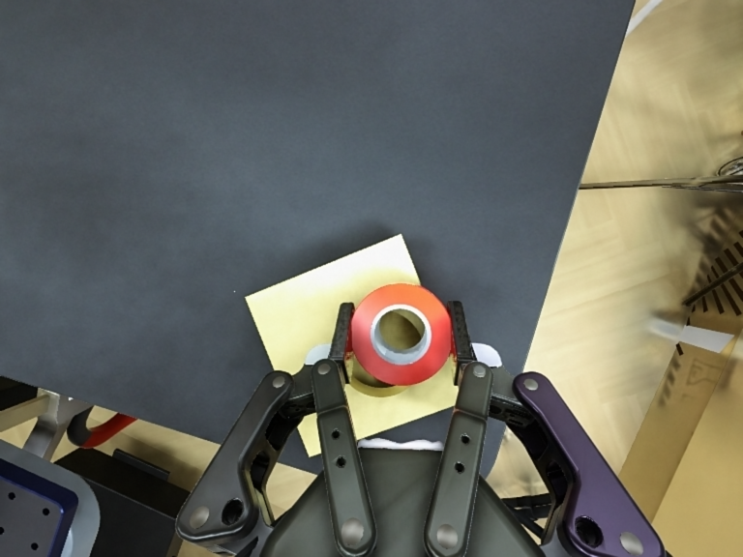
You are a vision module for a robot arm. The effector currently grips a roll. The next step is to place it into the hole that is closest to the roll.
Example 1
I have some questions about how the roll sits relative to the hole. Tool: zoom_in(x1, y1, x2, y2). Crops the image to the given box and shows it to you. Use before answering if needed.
zoom_in(290, 240, 520, 470)
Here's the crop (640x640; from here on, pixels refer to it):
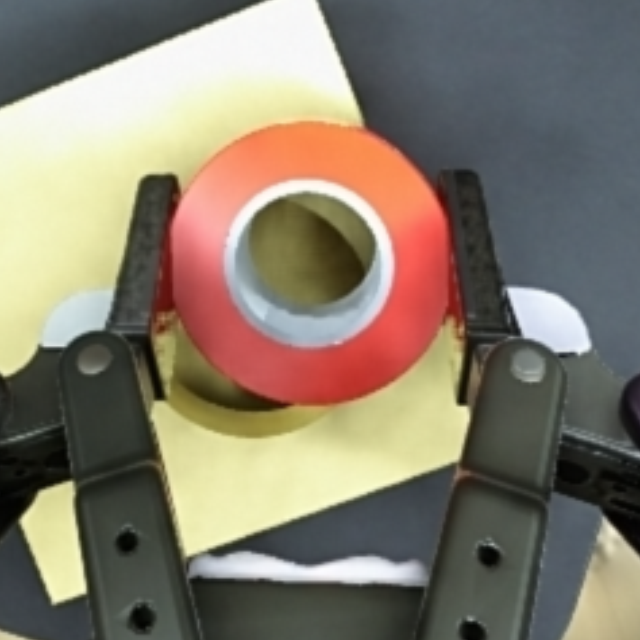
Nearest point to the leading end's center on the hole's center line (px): (249, 320)
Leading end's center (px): (312, 241)
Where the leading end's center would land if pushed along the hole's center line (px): (311, 238)
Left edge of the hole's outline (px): (126, 314)
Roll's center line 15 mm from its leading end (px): (309, 254)
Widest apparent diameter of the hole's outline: 249 px
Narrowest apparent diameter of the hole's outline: 242 px

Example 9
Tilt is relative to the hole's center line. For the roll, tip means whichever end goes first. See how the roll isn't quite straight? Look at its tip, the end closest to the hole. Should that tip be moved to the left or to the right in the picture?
Left
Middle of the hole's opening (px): (249, 316)

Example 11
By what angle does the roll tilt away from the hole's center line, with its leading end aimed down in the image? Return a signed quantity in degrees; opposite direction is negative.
1
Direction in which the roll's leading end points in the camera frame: [0.13, -0.01, 0.99]

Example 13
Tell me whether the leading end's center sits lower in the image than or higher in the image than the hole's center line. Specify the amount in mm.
16.9 mm higher

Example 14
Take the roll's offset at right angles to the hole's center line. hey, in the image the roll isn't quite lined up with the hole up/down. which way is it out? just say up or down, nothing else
up
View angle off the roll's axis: 10°
